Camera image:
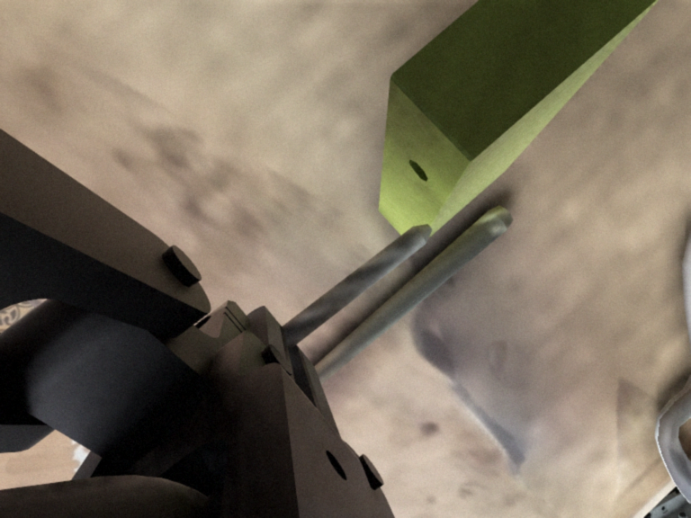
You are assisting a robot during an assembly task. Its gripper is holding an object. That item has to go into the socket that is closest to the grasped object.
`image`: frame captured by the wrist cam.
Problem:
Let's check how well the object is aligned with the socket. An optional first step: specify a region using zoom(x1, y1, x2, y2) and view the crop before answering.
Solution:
zoom(320, 110, 520, 310)
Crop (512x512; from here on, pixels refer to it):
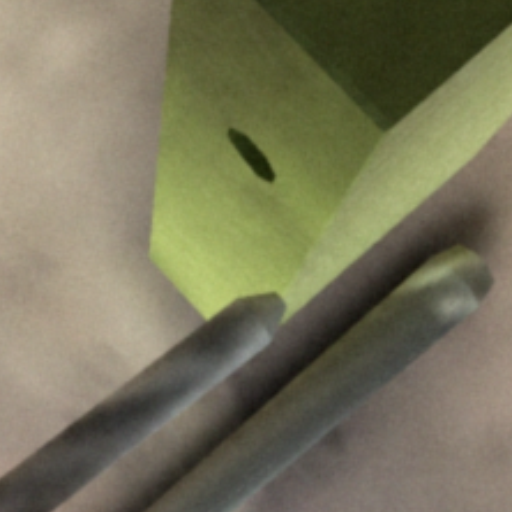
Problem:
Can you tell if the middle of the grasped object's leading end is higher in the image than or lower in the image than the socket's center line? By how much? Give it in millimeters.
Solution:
11.2 mm lower
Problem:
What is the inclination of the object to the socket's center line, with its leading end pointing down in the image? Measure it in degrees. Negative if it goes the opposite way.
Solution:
4
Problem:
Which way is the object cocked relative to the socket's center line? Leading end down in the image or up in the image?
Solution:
down
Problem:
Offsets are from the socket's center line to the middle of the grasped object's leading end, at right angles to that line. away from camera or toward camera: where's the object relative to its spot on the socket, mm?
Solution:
away from camera, 5.8 mm
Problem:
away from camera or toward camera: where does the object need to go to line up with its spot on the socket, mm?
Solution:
toward camera, 5.8 mm
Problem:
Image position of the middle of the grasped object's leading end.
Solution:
(280, 300)
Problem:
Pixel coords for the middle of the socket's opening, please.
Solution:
(251, 155)
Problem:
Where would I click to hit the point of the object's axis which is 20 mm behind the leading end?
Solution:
(103, 436)
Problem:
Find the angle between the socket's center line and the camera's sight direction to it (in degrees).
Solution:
74
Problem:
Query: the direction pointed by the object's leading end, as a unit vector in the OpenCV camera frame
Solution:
[0.79, -0.61, 0.06]
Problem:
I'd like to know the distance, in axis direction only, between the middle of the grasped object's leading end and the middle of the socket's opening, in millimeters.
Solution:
5.0
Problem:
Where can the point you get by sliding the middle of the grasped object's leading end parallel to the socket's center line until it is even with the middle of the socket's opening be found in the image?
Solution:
(321, 263)
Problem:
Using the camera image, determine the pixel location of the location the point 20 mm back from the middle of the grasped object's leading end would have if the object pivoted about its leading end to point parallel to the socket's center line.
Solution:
(112, 447)
